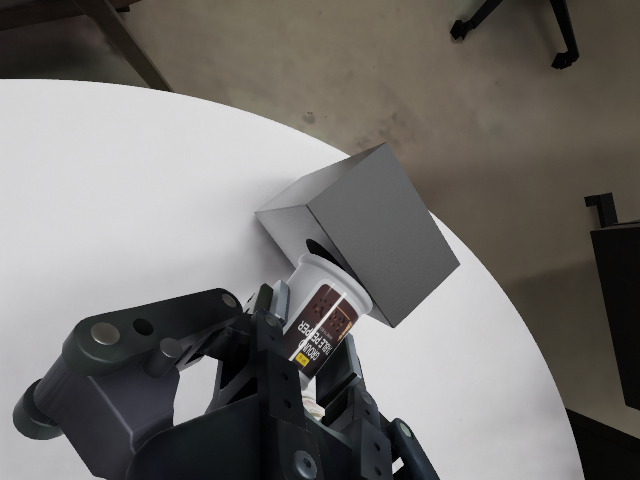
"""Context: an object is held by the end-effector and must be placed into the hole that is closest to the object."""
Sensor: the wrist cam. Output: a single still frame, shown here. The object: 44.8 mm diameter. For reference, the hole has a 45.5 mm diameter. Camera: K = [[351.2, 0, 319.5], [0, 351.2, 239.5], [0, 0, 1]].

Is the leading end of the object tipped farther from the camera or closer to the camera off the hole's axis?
farther

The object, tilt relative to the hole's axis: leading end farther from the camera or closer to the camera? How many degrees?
4° farther

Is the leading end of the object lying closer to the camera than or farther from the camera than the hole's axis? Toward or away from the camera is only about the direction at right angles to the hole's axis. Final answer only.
closer

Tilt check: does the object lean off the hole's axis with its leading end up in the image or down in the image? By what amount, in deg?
11° up

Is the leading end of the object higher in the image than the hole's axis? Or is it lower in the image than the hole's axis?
lower

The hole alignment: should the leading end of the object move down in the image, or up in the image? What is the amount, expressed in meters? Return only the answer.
0.0057 m up

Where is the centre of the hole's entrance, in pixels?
(332, 270)

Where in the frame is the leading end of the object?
(337, 280)

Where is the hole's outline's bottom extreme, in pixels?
(359, 302)

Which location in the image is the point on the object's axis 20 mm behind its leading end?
(313, 311)

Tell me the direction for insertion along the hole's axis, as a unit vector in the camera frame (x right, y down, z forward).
[0.75, -0.61, 0.24]

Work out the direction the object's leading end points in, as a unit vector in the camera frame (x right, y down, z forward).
[0.61, -0.73, 0.32]

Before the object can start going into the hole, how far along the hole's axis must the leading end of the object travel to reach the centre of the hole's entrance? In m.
0.0048 m

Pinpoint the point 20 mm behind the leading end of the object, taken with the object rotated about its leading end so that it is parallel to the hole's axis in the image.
(307, 306)

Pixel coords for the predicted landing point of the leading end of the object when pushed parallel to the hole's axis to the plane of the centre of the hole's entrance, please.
(343, 275)
